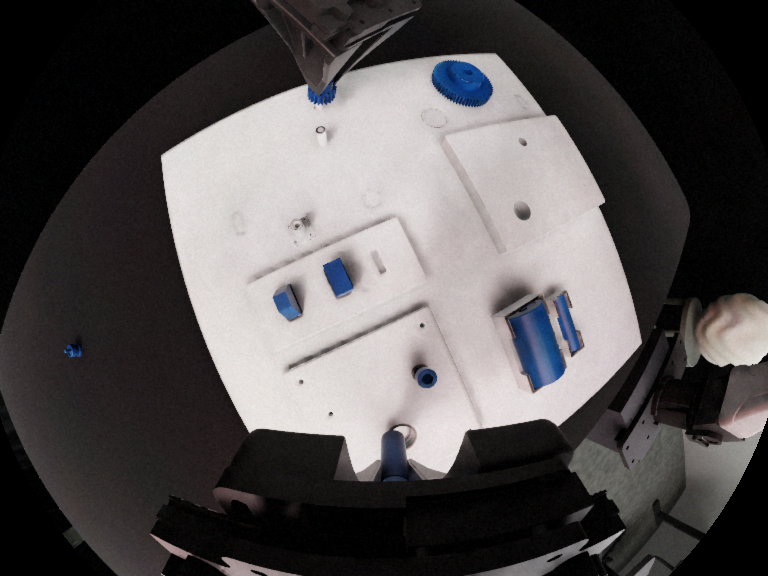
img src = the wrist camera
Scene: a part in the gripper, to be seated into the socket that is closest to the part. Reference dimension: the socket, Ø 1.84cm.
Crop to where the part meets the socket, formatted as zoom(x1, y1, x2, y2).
zoom(330, 410, 440, 520)
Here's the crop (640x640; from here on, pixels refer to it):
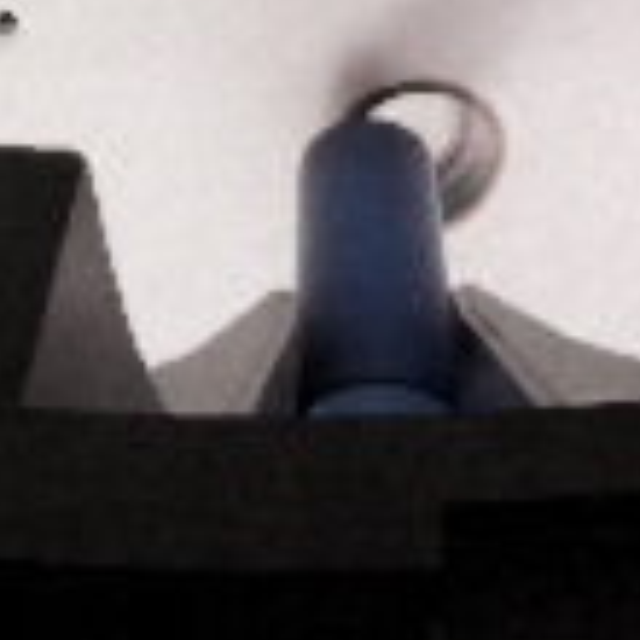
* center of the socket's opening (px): [418, 160]
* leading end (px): [366, 172]
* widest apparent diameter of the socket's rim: 153 px
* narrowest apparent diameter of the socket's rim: 130 px
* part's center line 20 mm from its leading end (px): [370, 268]
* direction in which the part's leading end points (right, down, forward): [0.01, -0.01, 1.00]
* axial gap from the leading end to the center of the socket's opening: 9.8 mm
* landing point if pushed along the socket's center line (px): [354, 138]
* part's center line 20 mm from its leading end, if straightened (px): [394, 250]
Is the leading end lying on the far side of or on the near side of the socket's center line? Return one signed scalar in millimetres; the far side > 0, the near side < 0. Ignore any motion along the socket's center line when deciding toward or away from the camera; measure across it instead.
-6.0
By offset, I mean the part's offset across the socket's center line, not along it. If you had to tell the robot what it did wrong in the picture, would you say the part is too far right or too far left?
I'd say it's too far left.
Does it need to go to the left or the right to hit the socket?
right
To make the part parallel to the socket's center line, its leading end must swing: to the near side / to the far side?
far side
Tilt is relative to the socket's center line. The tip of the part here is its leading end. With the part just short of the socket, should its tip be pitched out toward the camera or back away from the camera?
Back away from the camera
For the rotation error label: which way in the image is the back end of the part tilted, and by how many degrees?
Left, 8.4°
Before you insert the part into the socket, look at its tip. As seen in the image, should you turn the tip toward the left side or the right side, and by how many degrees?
The left side, 8.4 degrees
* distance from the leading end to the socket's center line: 8.6 mm
